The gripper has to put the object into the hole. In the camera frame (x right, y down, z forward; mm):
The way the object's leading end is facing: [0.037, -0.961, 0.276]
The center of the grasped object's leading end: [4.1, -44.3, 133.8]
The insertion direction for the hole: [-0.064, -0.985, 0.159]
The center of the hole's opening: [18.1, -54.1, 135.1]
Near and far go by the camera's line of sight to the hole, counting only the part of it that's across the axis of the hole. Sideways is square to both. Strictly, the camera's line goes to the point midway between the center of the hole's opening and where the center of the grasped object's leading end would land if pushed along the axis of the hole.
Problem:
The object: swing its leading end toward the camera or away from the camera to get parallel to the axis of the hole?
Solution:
Toward
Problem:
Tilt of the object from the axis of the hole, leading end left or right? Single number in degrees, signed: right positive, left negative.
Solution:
+5
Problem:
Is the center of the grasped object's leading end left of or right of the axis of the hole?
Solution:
Left
